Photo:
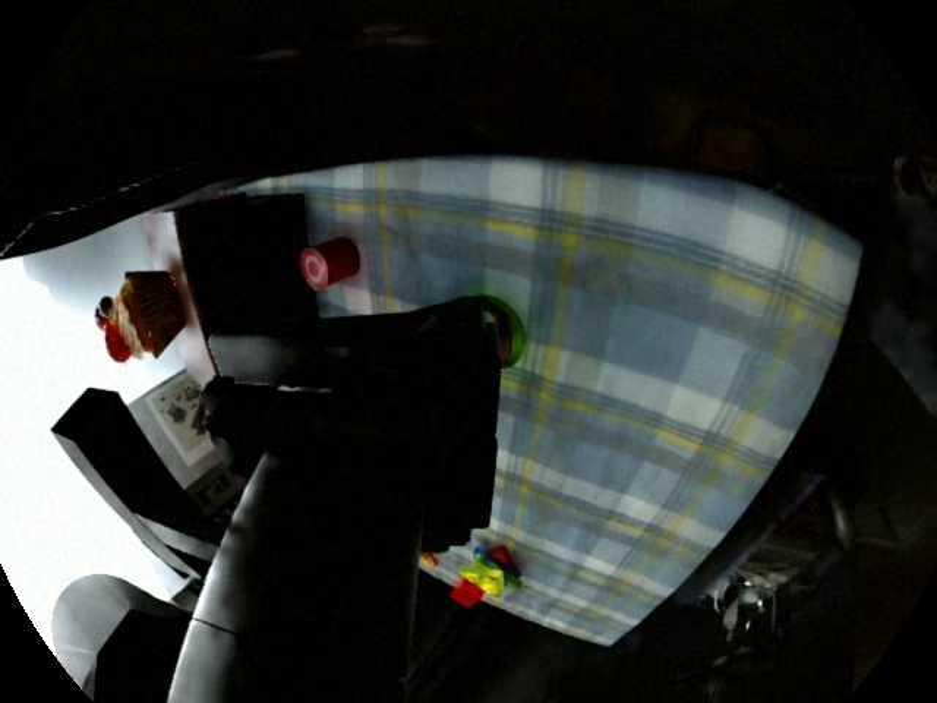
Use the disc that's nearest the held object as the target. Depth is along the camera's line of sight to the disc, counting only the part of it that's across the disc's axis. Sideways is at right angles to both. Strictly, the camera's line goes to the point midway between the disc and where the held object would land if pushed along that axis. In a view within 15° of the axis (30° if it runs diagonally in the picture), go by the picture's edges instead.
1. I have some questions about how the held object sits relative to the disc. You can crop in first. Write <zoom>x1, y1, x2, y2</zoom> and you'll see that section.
<zoom>410, 250, 570, 410</zoom>
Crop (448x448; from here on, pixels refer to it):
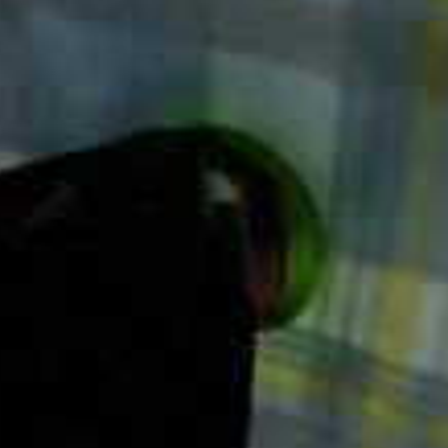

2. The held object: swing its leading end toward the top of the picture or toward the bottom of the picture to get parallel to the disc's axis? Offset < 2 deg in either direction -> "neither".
down

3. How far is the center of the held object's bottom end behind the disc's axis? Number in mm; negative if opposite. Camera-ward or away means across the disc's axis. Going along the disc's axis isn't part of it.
+1

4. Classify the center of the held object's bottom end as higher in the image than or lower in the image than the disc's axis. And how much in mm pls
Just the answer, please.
higher, 3 mm

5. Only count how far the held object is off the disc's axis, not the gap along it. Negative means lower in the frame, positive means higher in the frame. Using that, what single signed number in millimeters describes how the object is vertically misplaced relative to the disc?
+3 mm

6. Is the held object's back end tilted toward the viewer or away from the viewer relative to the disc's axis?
toward

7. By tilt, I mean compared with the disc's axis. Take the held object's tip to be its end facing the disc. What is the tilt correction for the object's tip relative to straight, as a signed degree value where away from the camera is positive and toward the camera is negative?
-5°
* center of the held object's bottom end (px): x=181, y=240
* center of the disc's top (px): x=204, y=241
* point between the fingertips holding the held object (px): x=180, y=250
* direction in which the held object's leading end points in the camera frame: [0.36, -0.49, 0.80]
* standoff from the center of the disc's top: 5 mm
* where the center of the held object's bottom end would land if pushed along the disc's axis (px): x=192, y=231
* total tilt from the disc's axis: 8 deg
